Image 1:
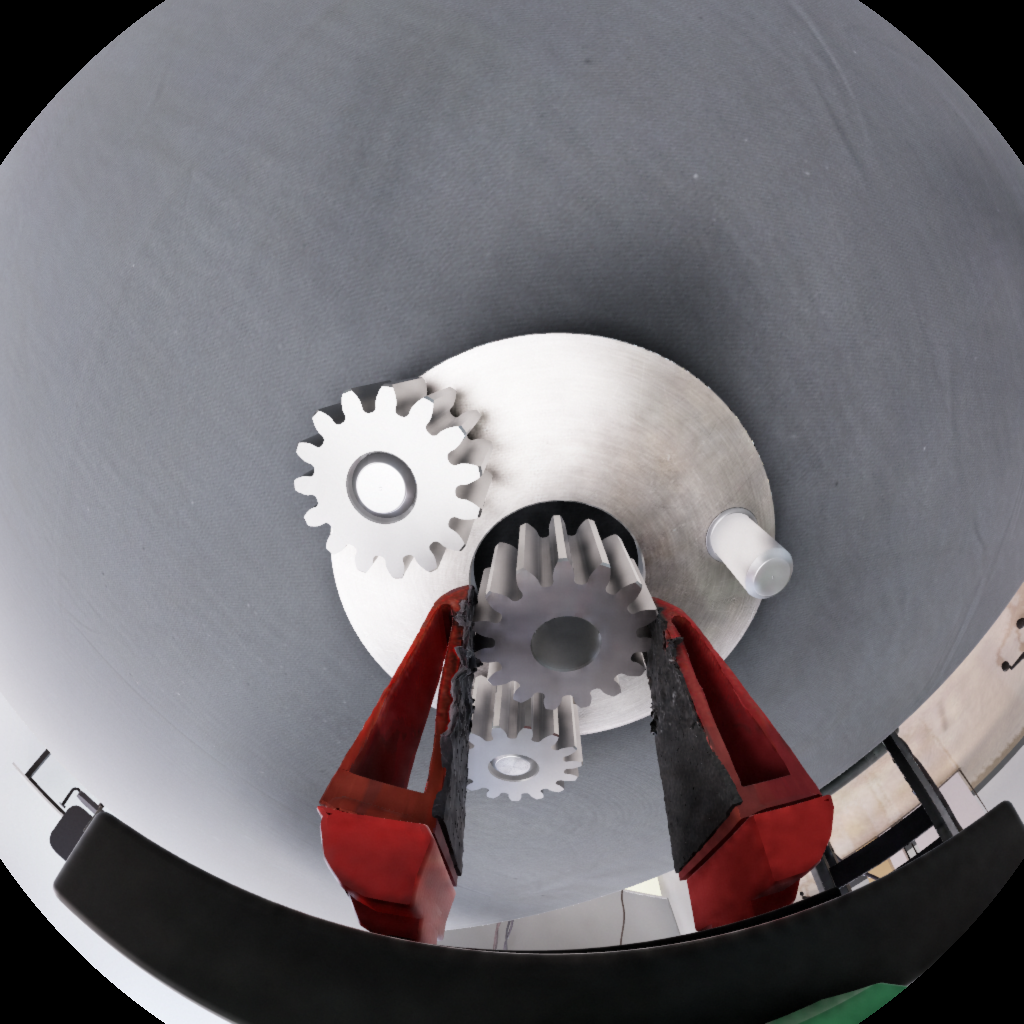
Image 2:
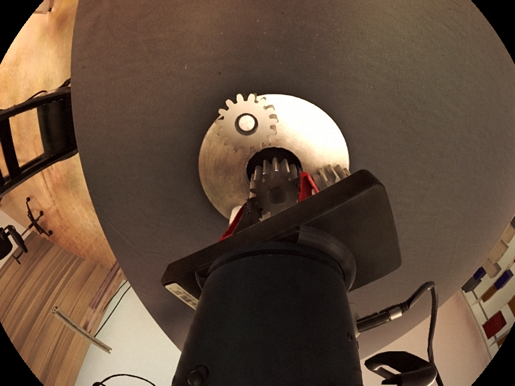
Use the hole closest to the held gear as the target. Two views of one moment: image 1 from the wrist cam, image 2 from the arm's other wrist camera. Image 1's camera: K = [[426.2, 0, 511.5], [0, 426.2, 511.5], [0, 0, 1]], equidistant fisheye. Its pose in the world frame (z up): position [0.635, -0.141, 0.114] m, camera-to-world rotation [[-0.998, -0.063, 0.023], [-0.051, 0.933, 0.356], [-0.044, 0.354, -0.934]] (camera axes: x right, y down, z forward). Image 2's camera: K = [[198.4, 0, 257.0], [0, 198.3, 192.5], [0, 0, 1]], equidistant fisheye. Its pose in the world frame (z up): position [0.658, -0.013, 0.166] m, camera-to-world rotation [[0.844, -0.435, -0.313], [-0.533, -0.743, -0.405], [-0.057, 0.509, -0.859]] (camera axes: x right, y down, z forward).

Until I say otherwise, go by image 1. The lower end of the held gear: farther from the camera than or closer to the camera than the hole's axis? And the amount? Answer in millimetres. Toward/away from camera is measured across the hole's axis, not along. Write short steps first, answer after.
Image 1: leading end at [560, 588], hole at [557, 584]
Image 2: leading end at [275, 180], hole at [274, 174]
Let g be the gap along the axis, d the offset away from image 1's camera, and s the offset to the right in image 1
s ≈ 0.6 mm
In image 1 it looks 1.0 mm out along the axis: 0.51 g + 0.86 d = 1.0
In image 2 it looks 5.0 mm out along the axis: 0.43 g - 0.7 d + 0.57 s = 5.0
Solving: g = 6.5 mm, d = -2.7 mm
Final answer: closer, 2.7 mm
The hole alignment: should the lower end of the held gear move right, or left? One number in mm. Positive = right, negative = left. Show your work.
Leading end at [560, 588], hole at [557, 584]
Gap along the axis ≈ 6.6 mm
Pushed straight in, it lands at [559, 576]
Its miss has a component of 2.0 px right
Scale that way ≈ 3.5 px/mm
Offset = 2.0 / 3.5 = 0.6 mm
Final answer: -0.6
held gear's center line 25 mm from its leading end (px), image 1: [566, 644]
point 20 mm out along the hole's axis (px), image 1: [561, 625]
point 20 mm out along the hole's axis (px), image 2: [274, 185]
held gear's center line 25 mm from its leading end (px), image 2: [277, 195]
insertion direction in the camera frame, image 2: [0.06, -0.51, 0.86]
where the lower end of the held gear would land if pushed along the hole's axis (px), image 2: [275, 177]
